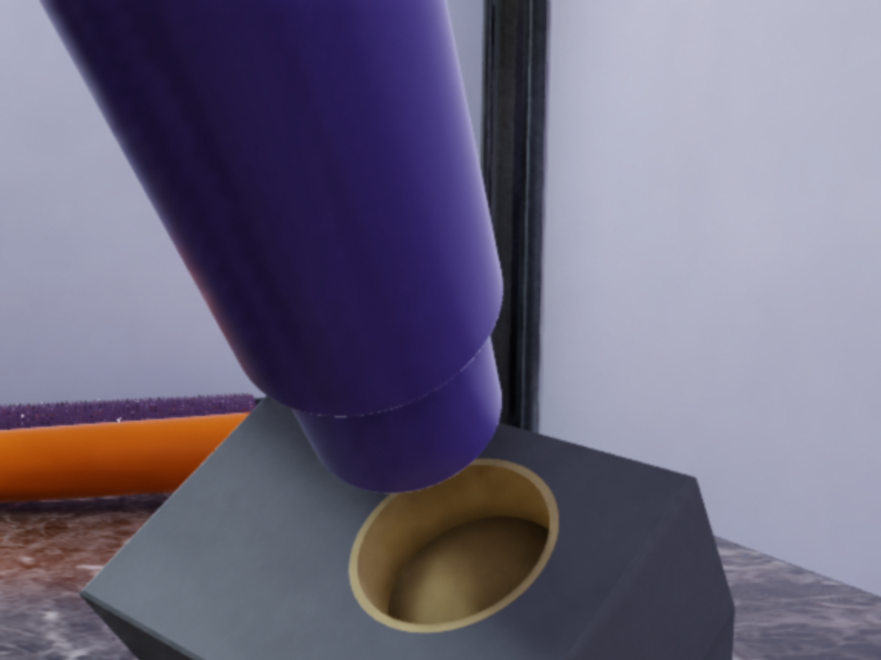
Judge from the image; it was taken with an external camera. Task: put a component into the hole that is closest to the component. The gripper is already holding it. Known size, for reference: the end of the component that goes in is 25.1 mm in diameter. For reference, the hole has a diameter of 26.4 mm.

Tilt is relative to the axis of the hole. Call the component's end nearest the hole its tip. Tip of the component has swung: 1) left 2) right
1
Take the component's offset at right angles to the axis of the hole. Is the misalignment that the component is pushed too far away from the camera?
Yes
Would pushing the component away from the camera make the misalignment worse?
Yes
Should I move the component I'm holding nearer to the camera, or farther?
I should move it nearer.
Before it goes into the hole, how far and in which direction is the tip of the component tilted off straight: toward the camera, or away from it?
12.9° away from the camera
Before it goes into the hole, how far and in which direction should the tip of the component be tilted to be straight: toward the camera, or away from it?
12.9° toward the camera
